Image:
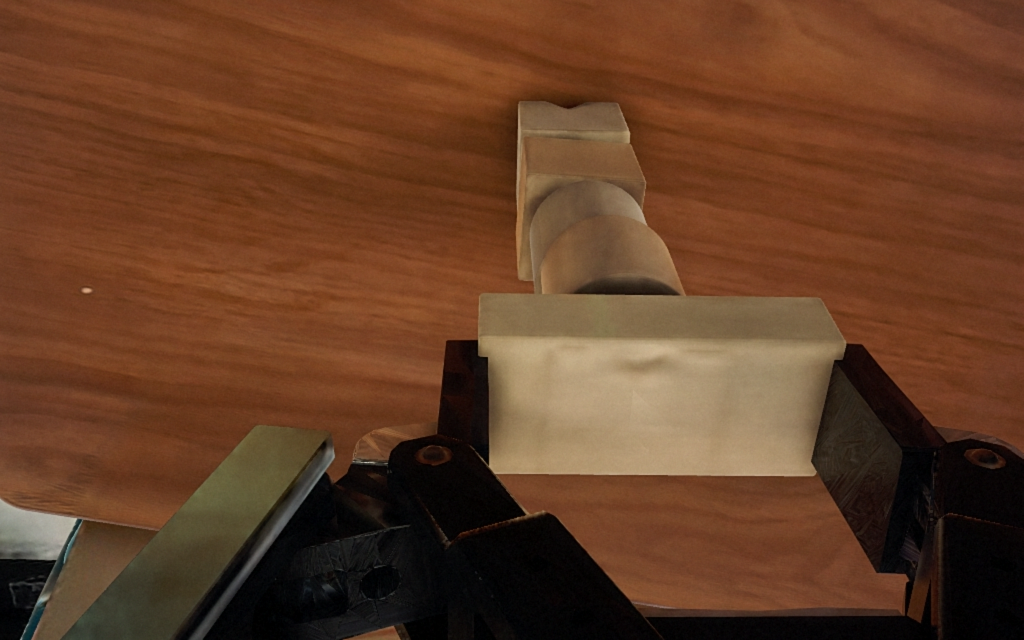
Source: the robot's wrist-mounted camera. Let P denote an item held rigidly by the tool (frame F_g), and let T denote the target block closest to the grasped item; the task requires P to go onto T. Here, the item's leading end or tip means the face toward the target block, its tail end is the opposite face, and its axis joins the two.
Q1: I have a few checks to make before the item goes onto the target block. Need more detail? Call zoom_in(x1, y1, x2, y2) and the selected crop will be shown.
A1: zoom_in(490, 150, 940, 600)
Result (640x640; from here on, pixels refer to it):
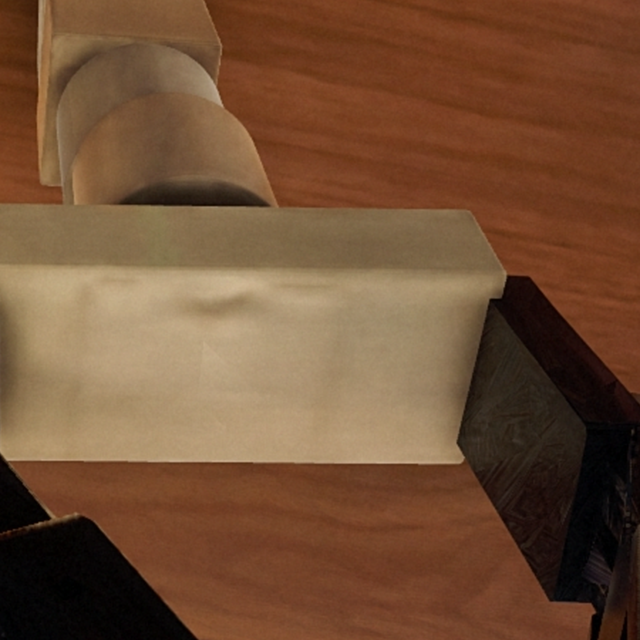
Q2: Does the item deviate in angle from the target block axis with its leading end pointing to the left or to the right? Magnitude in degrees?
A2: Right, 1 degree
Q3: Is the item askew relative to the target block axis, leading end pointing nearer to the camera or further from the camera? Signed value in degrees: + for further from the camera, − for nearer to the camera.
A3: -3
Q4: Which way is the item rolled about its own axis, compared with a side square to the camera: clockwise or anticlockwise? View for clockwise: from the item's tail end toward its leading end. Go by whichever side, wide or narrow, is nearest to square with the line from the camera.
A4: Clockwise
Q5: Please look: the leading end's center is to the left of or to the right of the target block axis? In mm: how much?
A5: Right, 3 mm
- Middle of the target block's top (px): [187, 274]
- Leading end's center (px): [218, 301]
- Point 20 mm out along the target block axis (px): [207, 355]
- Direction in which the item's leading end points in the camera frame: [-0.01, -0.51, 0.86]
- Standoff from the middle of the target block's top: 8 mm
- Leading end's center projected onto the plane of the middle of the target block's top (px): [210, 269]
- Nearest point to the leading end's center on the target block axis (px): [195, 305]
